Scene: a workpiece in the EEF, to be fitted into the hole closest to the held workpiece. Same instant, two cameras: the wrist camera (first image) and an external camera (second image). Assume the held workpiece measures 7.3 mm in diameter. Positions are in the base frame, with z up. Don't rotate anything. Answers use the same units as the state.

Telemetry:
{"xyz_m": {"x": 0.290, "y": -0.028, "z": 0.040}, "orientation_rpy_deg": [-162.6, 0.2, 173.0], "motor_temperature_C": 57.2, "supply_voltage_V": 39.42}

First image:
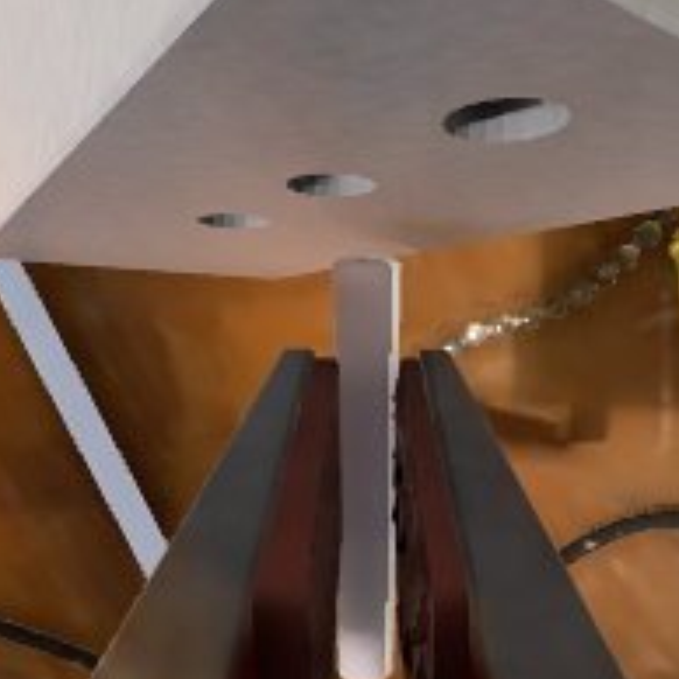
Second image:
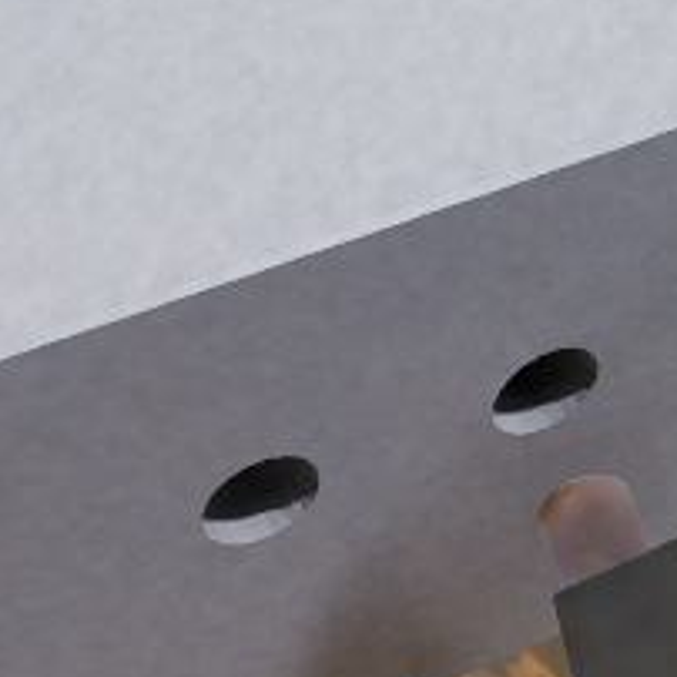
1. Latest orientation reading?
[-162.6, 0.2, 173.0]
